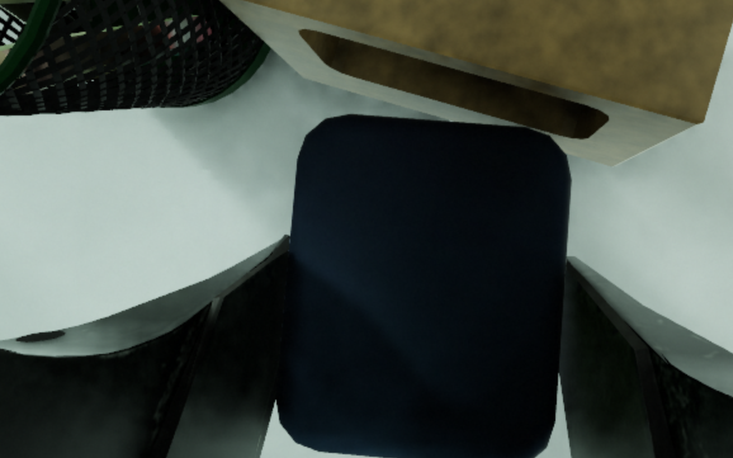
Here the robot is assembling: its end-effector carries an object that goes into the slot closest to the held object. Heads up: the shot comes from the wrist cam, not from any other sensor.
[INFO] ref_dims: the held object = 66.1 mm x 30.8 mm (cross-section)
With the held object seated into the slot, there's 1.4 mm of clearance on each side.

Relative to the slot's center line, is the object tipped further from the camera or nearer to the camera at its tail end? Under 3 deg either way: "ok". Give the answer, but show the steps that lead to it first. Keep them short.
If it were straight, the object would be seen about 81° from end-on
It's seen about 81° from end-on
Its tail end leans 81 - 81 = 0°
Answer: ok
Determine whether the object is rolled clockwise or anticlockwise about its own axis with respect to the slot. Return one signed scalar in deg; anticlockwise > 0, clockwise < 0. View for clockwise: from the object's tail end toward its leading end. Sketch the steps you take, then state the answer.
Across its leading end, its midline runs from (334, 119) to (540, 134)
Matched to the slot, that would run from (336, 120) to (542, 133)
So it's rolled about 5° clockwise
Answer: -5
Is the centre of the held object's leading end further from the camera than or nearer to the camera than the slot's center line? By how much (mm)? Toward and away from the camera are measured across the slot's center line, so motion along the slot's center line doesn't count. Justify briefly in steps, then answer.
Leading end at (437, 126), slot at (450, 88)
Gap along the axis ≈ 6.9 mm
Pushed straight in, it lands at (444, 101)
Its miss has a component of 13.7 px further from the camera
Scale that way ≈ 0.92 px/mm
Offset = 13.7 / 0.92 = 14.9 mm
Answer: further, 14.9 mm
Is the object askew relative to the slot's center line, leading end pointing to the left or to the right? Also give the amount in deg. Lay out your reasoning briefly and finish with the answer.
Leading end at (437, 126)
50 mm back along its center line: (421, 322)
If it were straight, that would be at (378, 313)
The difference has a component of 43.3 px to the right
At about 3.94 px/mm, that's 43.3 / 3.94 = 11.0 mm
Its tail end leans asin(11.0 / 50) = 13° that way, so its leading end points to the left
Answer: left, 13 deg
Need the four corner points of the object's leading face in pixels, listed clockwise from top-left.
(324, 109), (551, 126), (531, 141), (342, 127)
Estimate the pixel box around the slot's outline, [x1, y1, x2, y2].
[289, 23, 617, 142]
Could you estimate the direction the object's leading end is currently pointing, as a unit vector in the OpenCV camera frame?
[0.08, -1.00, 0.05]
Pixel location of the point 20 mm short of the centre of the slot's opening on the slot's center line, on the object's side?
(425, 171)
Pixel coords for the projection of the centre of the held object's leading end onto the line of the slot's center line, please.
(442, 117)
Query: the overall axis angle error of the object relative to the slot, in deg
13 deg
